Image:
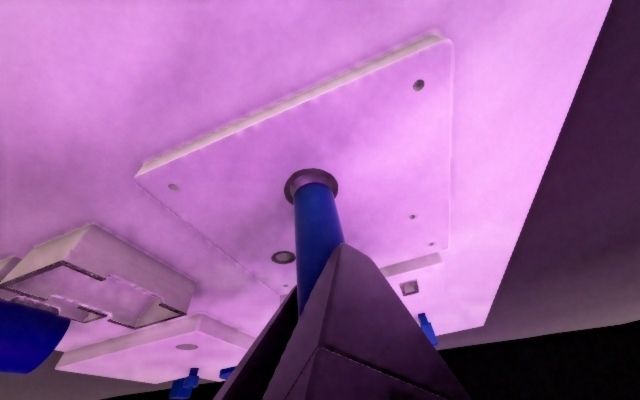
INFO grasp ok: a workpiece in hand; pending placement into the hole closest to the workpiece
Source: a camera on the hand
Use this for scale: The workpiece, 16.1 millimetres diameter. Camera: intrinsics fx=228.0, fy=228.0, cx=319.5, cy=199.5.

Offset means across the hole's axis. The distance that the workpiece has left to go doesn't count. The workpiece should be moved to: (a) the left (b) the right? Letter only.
a
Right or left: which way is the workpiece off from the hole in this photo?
It's off to the right.
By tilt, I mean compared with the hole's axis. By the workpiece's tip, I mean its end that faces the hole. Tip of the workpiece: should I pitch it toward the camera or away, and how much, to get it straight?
Toward, 4°
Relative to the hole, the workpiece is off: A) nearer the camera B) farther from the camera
B
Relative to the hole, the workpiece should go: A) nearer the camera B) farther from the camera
A
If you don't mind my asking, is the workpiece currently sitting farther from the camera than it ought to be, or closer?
farther
